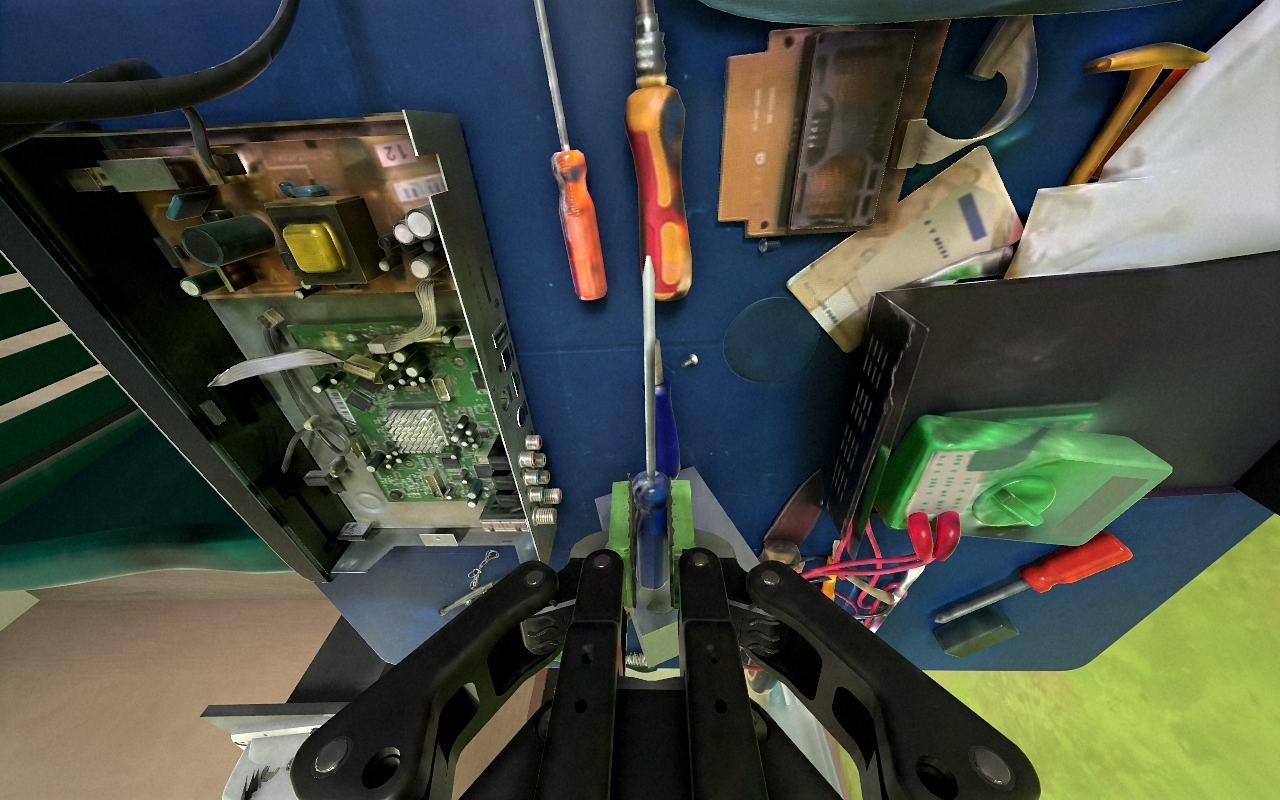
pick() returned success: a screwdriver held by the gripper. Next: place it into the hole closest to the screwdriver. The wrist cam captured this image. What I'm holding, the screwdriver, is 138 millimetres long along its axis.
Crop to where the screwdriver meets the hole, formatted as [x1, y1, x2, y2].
[580, 460, 760, 640]
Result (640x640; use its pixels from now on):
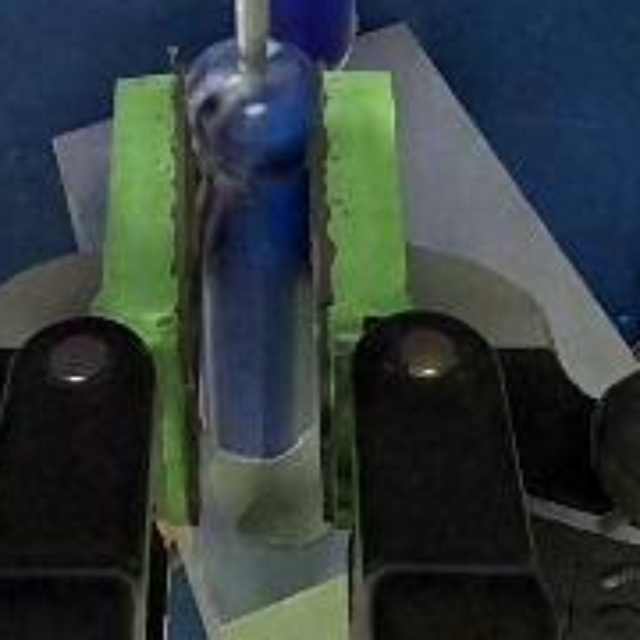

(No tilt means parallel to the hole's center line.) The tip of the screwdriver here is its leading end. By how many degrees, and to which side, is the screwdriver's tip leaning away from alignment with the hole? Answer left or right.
4.5 degrees, left

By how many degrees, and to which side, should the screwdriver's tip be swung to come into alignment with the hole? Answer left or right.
4.5 degrees, right

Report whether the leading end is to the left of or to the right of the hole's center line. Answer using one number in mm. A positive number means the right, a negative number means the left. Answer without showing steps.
-2.2

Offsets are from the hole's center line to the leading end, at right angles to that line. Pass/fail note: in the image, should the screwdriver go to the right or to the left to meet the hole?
To the right

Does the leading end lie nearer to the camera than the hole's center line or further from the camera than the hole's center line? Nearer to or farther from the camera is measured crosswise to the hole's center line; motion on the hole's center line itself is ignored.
Nearer

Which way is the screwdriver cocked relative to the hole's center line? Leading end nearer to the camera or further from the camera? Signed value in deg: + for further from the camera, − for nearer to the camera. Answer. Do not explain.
-0.5
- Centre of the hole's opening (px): [282, 474]
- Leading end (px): [257, 416]
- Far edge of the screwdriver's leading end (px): [250, 366]
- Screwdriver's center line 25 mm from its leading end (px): [255, 287]
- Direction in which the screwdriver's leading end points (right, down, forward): [0.02, 0.84, 0.55]
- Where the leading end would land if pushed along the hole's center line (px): [268, 495]
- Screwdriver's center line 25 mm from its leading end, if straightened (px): [238, 290]
